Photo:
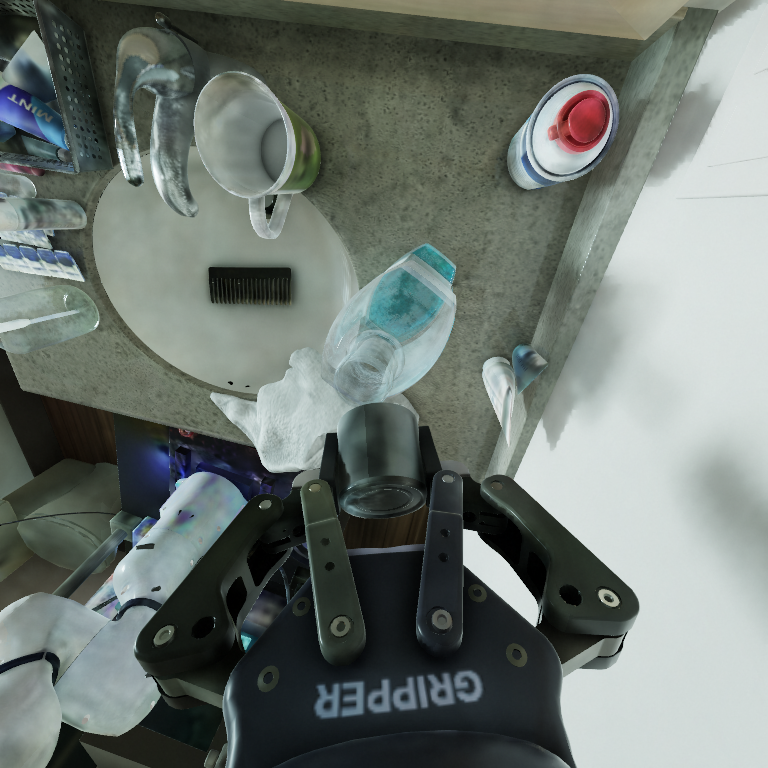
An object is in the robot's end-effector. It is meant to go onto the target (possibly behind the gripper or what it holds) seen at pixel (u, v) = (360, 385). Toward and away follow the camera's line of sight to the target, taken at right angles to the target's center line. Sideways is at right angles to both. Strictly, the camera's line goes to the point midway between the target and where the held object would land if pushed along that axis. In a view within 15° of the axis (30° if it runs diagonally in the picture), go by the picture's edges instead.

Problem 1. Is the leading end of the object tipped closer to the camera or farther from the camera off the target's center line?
closer
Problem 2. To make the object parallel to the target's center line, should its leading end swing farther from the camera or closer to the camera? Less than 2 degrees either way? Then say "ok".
farther
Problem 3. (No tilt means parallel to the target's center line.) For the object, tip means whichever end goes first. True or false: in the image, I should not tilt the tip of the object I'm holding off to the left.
True
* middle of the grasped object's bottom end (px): [377, 426]
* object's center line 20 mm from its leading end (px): [380, 459]
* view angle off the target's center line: 31 degrees
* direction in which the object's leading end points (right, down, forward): [-0.08, -0.74, 0.67]
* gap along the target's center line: 30.2 mm
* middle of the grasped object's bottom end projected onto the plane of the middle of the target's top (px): [387, 399]
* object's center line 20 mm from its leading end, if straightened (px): [369, 449]
